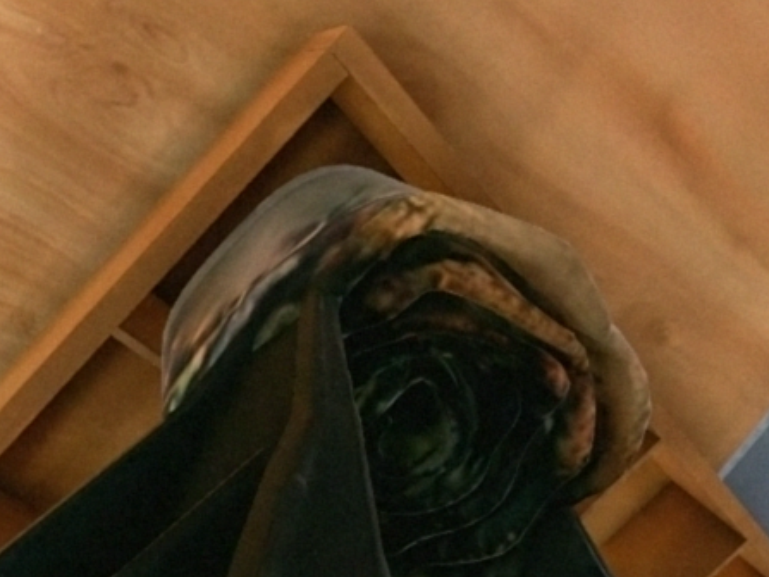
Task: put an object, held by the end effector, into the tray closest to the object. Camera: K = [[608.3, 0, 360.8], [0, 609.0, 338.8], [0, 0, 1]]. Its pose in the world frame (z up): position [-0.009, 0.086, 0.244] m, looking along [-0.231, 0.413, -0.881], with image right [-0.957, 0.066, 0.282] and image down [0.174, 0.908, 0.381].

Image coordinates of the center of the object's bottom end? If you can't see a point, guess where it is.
[339, 339]
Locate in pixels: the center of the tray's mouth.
[347, 308]
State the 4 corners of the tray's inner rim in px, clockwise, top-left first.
[348, 70], [538, 293], [345, 487], [114, 326]
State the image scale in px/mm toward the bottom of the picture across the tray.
3.5
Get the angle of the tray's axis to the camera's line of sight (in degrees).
25
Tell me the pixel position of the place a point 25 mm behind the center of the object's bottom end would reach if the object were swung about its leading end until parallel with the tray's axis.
[367, 381]
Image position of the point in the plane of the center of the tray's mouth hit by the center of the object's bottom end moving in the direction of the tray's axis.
[336, 335]
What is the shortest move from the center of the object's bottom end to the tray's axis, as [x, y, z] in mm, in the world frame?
[-3.4, -7.1, 0.0]
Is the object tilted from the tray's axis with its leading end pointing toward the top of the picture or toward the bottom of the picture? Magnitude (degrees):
1 deg down
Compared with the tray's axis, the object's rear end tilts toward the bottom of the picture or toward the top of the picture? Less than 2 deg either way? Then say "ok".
ok
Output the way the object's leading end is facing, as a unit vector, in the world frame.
[0.00, 0.02, -1.00]
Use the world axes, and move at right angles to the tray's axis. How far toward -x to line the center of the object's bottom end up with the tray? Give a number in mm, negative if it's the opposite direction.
+3
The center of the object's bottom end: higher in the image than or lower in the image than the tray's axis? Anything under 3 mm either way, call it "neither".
lower
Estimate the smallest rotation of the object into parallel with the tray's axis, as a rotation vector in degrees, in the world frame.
[-1, 0, 0]
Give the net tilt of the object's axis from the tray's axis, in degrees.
1
